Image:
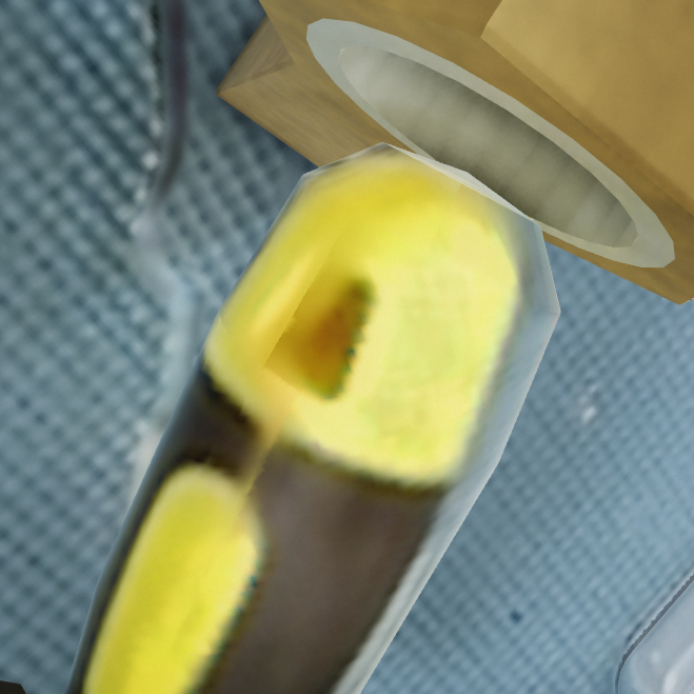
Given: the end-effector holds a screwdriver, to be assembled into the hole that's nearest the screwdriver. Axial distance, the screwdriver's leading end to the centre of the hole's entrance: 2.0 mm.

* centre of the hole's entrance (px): [483, 152]
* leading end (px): [466, 172]
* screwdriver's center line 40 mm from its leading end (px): [241, 606]
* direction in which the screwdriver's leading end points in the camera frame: [0.45, -0.88, -0.15]
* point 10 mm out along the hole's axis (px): [412, 261]
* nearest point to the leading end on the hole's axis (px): [469, 174]
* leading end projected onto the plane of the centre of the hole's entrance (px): [481, 150]

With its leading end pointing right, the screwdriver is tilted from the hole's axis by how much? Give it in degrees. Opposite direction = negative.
-5.6

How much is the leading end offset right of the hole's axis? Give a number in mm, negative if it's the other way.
-0.2

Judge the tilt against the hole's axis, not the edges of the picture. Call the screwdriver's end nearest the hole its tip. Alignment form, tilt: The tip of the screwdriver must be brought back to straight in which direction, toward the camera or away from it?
The tip must be brought back 11.2° away from the camera.
